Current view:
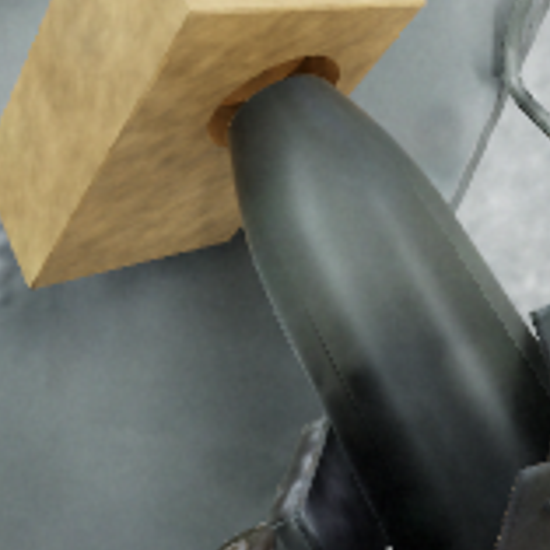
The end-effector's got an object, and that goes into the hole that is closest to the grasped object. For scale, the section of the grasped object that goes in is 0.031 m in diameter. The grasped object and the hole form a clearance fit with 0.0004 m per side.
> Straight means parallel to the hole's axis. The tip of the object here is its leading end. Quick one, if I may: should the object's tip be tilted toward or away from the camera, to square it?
Toward
